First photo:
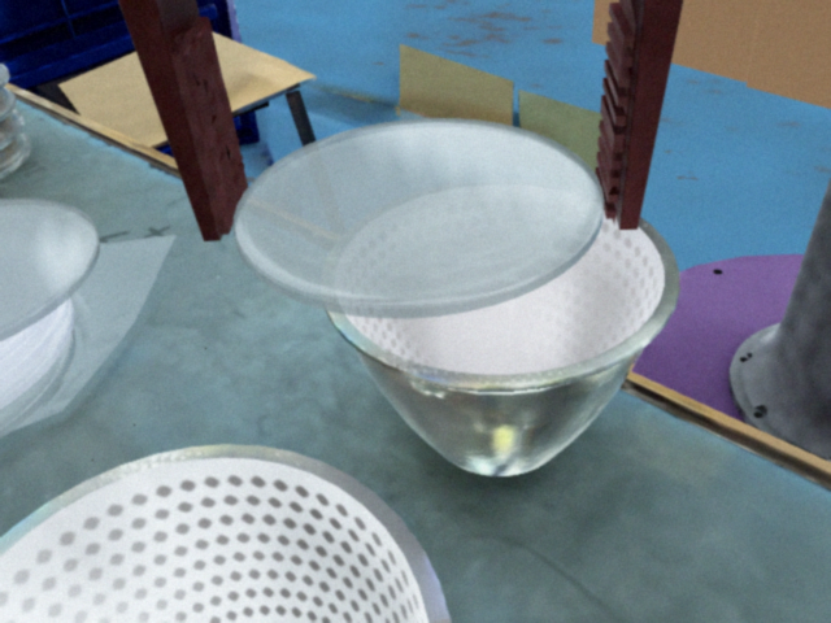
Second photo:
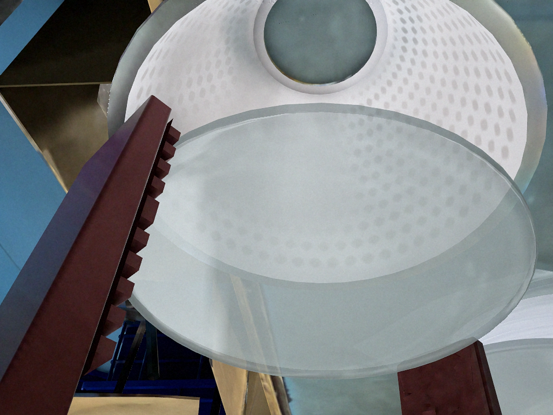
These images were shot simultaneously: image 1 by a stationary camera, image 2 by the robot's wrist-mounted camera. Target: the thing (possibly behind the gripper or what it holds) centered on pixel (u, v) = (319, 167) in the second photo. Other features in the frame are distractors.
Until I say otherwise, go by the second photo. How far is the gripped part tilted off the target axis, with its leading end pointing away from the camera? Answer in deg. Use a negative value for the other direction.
0

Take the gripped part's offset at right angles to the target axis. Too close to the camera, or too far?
Too far.

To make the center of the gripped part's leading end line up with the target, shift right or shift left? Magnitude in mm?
0.5 mm right

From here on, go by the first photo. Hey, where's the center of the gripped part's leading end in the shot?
[417, 205]

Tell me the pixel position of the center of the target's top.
[495, 264]

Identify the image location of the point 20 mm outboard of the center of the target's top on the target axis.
[495, 183]

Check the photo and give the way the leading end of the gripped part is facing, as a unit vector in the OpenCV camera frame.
[0.07, 0.79, 0.61]

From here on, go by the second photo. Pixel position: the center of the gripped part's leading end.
[316, 273]

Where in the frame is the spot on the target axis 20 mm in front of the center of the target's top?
[319, 251]

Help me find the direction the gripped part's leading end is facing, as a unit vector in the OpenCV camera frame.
[0.06, -0.71, 0.70]

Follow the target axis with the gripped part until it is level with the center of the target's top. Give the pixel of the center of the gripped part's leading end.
[316, 254]

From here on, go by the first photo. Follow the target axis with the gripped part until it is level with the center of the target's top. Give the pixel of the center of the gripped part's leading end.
[418, 224]
